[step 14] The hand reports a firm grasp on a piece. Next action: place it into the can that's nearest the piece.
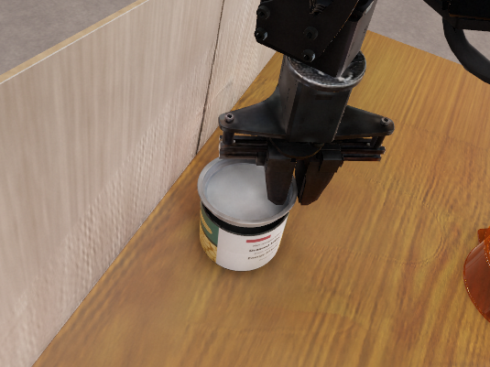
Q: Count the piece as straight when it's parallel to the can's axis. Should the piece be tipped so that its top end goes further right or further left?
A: right
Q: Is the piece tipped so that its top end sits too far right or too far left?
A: left
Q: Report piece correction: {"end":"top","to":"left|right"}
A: {"end":"top","to":"right"}
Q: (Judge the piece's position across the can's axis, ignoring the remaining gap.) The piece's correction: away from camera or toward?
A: Away from the camera.
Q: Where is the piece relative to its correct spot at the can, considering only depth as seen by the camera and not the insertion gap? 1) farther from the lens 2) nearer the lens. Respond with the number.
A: 2
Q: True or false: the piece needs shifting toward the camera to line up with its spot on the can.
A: False
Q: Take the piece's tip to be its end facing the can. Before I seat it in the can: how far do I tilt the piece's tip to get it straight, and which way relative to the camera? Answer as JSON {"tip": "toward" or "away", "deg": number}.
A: {"tip": "away", "deg": 8}
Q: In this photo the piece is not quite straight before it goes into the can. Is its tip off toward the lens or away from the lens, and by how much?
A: Toward the lens, 8°
